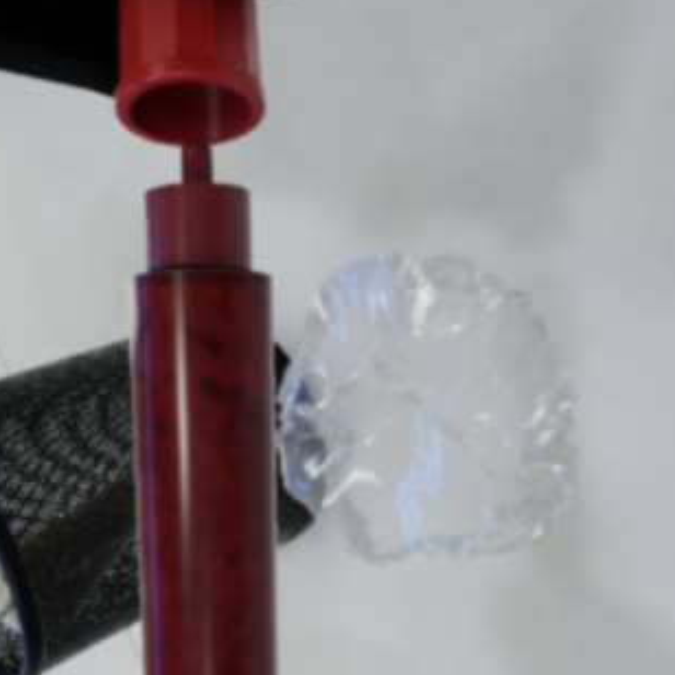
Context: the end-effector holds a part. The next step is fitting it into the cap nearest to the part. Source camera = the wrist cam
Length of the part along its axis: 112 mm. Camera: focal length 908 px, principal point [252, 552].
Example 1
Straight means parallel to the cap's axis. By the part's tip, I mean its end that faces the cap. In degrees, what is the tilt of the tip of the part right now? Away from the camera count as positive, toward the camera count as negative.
-10°

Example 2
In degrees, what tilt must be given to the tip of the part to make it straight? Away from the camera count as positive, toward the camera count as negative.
+10°
